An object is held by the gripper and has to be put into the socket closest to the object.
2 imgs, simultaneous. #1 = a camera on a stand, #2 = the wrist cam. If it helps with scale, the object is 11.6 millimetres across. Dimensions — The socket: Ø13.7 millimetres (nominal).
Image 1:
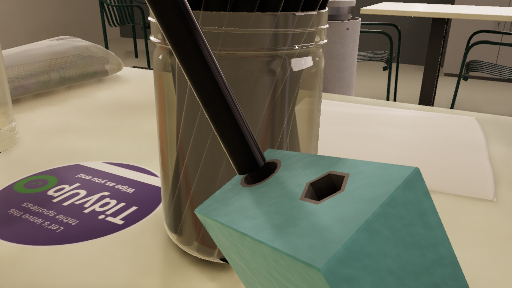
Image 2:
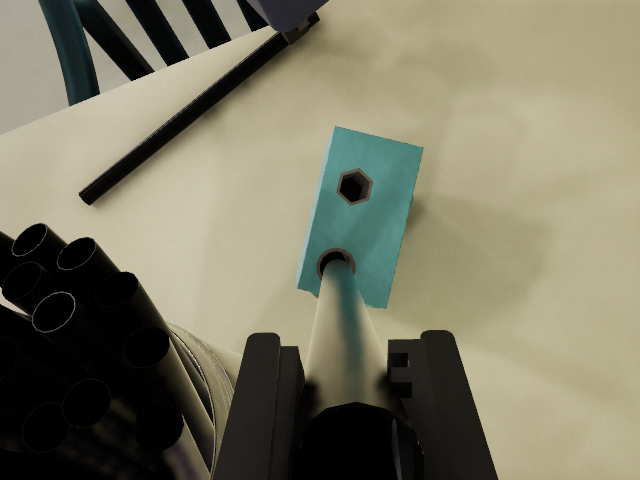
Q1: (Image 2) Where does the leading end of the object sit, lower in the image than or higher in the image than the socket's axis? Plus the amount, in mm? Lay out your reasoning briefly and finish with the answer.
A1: Leading end at (337, 273), socket at (336, 267)
Gap along the axis ≈ 3.2 mm
Pushed straight in, it lands at (336, 272)
Its miss has a component of 5.2 px down in the image
Scale that way ≈ 2.41 px/mm
Offset = 5.2 / 2.41 = 2.2 mm
=> 2.2 mm lower
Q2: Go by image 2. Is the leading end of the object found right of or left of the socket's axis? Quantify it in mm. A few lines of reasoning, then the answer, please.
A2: Leading end at (337, 273), socket at (336, 267)
Gap along the axis ≈ 3.2 mm
Pushed straight in, it lands at (336, 272)
Its miss has a component of 0.9 px right
Scale that way ≈ 2.4 px/mm
Offset = 0.9 / 2.4 = 0.4 mm
=> 0.4 mm right
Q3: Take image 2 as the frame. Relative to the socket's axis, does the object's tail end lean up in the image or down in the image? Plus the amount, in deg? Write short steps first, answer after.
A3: Leading end at (337, 273)
50 mm back along its center line: (338, 285)
If it were straight, that would be at (350, 283)
The difference has a component of 2.3 px down in the image
At about 3.05 px/mm, that's 2.3 / 3.05 = 0.8 mm
Its tail end leans asin(0.8 / 50) = 1° that way, so its leading end points up in the image
=> 1 degree down
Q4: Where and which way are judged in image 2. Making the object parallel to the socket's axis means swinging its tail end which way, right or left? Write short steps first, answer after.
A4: Leading end at (337, 273)
50 mm back along its center line: (338, 285)
If it were straight, that would be at (350, 283)
The difference has a component of 11.7 px left
At about 3.04 px/mm, that's 11.7 / 3.04 = 3.8 mm
Its tail end leans asin(3.8 / 50) = 4° that way, so its leading end points right
=> Right
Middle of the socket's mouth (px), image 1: (260, 172)
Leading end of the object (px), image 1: (251, 166)
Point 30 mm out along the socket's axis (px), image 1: (218, 101)
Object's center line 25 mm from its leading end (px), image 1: (219, 104)
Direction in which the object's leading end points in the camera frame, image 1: [0.43, 0.86, 0.29]
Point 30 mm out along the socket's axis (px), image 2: (342, 272)
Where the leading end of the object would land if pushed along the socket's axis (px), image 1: (255, 173)
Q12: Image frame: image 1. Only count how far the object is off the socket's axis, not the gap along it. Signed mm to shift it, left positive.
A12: -1.6 mm
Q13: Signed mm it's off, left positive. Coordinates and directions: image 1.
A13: 1.6 mm
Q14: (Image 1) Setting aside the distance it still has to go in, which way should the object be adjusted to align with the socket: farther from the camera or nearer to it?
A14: Nearer
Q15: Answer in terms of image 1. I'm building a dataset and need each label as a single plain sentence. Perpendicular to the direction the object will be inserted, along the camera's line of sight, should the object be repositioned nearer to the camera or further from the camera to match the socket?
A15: It should be repositioned nearer to the camera.
